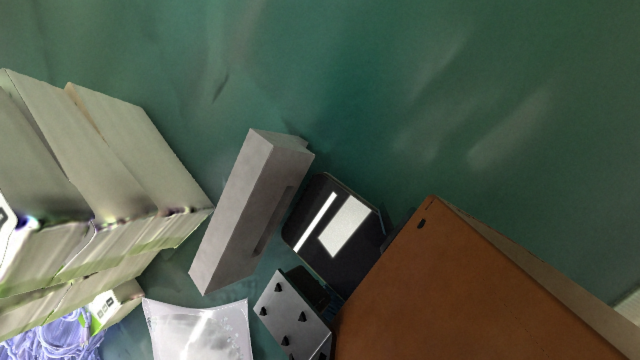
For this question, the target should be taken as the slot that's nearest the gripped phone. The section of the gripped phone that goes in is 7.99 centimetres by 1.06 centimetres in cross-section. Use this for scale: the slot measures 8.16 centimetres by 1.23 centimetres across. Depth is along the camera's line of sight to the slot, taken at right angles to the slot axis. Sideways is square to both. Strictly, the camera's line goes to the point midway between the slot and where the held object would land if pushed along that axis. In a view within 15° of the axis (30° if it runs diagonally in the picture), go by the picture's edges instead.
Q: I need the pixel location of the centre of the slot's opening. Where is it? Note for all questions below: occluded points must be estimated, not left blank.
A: [272, 223]
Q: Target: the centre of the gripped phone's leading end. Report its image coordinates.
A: [298, 202]
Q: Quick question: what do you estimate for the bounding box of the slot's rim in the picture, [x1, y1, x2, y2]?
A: [249, 185, 296, 258]
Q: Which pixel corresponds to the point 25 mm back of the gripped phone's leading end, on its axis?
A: [317, 218]
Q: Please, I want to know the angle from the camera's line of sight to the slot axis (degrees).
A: 61.1 degrees
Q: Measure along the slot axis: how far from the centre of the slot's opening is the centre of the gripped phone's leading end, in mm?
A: 2.9 mm
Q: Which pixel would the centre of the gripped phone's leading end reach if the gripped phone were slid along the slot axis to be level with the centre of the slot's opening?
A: [296, 200]
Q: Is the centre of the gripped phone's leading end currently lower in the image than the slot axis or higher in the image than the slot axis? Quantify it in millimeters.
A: higher, 30.3 mm
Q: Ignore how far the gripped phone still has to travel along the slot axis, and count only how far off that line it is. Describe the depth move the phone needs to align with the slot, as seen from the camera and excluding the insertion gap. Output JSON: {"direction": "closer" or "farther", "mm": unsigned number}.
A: {"direction": "closer", "mm": 4.7}
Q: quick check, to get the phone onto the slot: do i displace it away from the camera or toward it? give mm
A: toward the camera, 4.7 mm
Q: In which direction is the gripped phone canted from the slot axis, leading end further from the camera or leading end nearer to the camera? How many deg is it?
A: nearer, 3.6 degrees
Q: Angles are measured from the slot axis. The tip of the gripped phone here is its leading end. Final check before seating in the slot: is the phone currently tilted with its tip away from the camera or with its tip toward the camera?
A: It is tilted with its tip 3.6° toward the camera.
